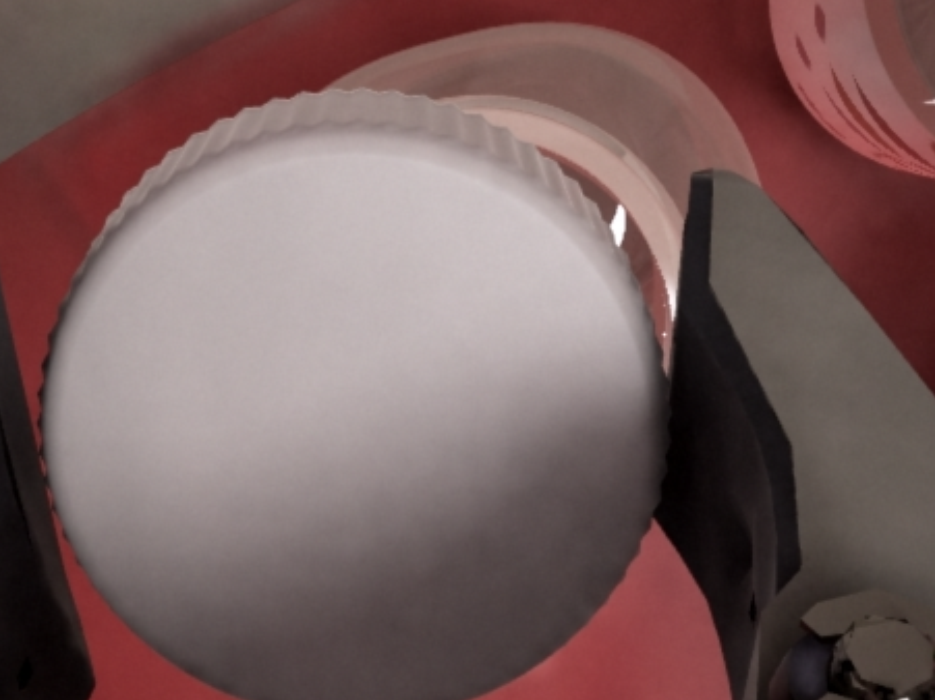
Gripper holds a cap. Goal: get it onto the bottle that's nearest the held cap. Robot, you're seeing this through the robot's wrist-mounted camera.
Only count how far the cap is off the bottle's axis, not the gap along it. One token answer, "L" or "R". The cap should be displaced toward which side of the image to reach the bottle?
R
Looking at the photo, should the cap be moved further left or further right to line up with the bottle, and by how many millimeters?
Further right, 6 mm
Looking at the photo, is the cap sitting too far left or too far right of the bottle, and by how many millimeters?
Too far left, 6 mm
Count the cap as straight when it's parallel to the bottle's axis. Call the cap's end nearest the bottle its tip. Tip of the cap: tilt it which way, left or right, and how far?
5.3° to the right
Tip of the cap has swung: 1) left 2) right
1
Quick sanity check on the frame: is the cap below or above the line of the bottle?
Above
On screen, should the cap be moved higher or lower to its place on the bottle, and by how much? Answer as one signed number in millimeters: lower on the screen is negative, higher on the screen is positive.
-2 mm
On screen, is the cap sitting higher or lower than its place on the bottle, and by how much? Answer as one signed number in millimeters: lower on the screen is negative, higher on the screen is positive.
+2 mm
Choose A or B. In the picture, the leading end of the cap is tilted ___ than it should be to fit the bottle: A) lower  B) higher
B
